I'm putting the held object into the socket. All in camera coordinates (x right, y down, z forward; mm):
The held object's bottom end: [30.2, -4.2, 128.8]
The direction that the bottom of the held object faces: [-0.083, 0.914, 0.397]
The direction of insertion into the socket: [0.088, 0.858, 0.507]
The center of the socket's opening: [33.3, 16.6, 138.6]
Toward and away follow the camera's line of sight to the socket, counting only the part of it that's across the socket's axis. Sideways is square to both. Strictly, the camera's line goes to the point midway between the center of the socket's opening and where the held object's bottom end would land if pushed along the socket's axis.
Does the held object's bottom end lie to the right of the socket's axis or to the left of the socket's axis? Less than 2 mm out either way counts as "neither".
neither
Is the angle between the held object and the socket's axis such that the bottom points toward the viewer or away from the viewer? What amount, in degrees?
9° toward
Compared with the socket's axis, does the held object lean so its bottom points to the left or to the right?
left
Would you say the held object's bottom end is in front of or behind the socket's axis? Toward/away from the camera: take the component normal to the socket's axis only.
behind
